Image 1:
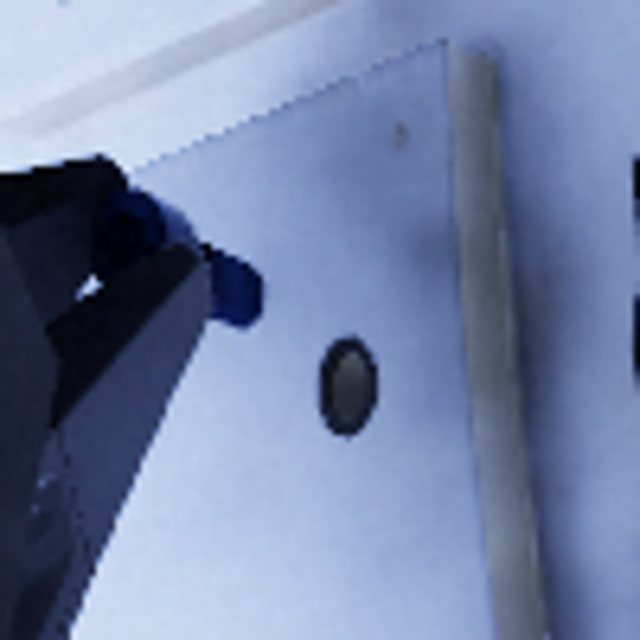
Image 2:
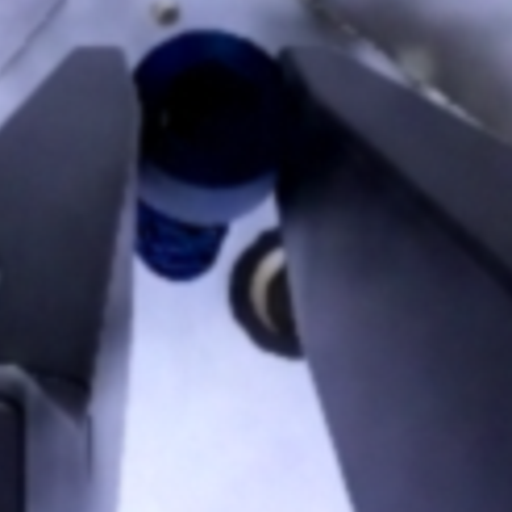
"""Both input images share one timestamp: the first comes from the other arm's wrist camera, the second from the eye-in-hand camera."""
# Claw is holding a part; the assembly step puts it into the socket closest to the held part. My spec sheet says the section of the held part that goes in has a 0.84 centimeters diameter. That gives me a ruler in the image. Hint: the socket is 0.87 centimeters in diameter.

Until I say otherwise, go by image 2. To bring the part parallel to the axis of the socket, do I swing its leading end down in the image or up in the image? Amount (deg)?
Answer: 10.2° up

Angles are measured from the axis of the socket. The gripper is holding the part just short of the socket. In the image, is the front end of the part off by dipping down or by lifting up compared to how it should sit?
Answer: down

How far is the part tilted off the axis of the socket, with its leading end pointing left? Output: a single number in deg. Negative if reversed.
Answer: 16.8

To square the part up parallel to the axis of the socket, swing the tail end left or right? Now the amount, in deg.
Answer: 16.8° left

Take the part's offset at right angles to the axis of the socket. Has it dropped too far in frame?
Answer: No

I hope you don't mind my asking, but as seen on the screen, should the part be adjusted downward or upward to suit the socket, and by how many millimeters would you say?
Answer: Downward, 3.3 mm

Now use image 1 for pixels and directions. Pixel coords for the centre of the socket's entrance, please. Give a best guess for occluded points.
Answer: (347,387)

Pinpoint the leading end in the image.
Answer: (240,295)

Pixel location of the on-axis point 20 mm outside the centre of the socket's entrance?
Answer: (232,350)

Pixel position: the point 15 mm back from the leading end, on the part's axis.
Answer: (180,269)

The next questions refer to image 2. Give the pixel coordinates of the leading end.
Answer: (175,238)

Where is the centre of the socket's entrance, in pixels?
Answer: (294,290)

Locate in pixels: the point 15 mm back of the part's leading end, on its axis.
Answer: (190,178)

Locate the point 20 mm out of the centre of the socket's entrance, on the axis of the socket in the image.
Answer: (263,266)

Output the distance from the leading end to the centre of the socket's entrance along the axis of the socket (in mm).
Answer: 15.3

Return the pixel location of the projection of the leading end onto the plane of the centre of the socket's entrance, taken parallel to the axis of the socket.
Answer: (207,259)

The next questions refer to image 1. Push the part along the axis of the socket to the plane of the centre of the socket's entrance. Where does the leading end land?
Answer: (327,324)
